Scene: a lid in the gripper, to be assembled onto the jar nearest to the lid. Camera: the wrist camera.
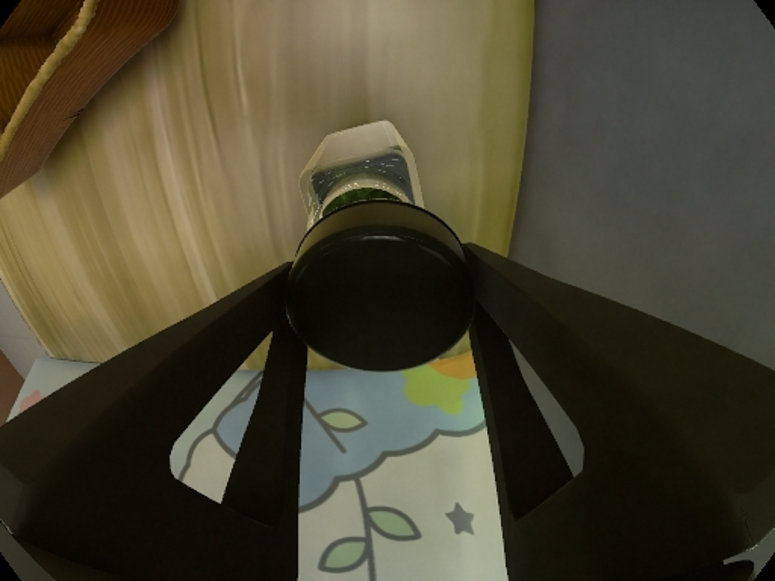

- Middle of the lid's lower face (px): (380, 280)
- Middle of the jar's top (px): (366, 237)
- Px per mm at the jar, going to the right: 3.2
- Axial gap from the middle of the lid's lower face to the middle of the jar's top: 0.0231 m
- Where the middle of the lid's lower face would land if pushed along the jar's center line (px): (377, 237)
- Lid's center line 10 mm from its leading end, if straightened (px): (382, 305)
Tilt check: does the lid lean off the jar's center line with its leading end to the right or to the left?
Right
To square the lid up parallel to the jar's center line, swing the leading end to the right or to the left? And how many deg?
Left, 3°
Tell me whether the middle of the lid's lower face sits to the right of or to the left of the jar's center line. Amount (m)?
Right, 0.0036 m
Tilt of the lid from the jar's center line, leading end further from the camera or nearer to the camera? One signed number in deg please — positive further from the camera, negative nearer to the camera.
-2
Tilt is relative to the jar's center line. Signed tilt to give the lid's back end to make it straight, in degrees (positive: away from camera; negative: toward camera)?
-2°
